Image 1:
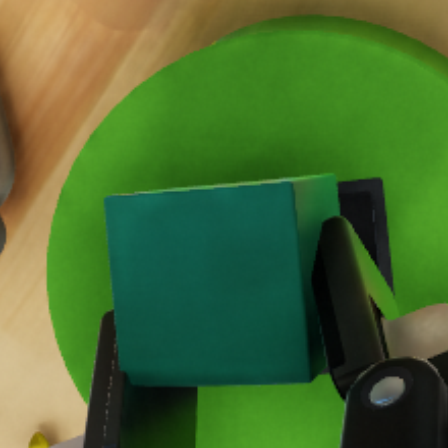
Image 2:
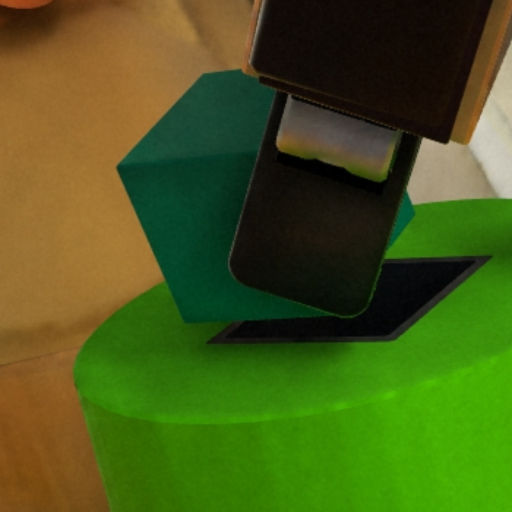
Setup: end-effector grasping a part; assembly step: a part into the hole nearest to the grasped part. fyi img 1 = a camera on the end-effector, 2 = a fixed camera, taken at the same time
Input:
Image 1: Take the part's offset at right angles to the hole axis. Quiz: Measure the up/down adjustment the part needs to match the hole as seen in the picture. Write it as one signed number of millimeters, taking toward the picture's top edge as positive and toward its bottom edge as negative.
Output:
-4.3 mm
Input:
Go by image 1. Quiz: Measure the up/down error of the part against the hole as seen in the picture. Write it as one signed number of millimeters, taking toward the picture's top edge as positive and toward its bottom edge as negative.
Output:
+4.3 mm
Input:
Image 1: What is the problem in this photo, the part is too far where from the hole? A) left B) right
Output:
A
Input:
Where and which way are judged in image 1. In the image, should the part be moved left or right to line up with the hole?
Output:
Right
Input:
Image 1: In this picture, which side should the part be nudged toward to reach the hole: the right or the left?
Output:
It should be nudged toward the right.
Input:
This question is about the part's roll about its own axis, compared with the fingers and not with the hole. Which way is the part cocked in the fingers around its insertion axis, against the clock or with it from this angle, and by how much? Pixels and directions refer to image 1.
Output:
With the clock, 18°
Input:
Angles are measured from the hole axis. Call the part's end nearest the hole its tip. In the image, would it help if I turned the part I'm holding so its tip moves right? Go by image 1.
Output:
No
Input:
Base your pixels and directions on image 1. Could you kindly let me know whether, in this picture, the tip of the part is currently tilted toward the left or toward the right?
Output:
The tip is tilted toward the right.
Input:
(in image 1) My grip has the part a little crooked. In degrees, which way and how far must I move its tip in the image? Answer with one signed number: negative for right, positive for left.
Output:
11°
